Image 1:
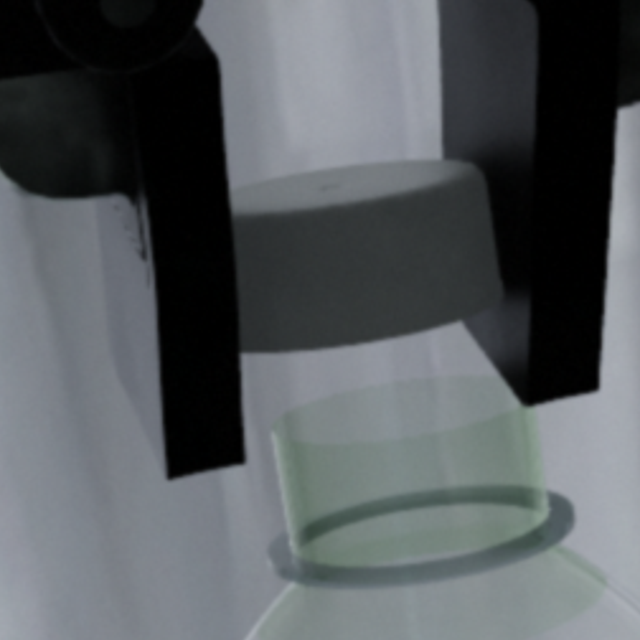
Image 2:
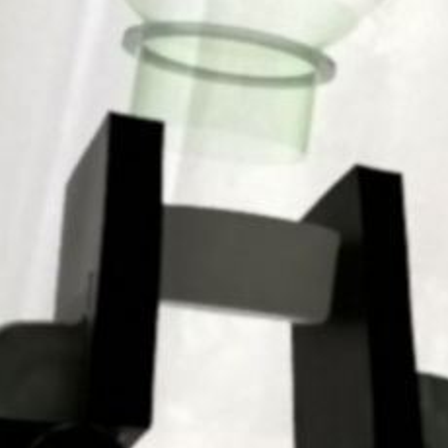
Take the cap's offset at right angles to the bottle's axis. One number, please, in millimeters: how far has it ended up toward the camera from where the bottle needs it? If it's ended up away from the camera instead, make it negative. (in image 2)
-0.7 mm
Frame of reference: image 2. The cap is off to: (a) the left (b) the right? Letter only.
b
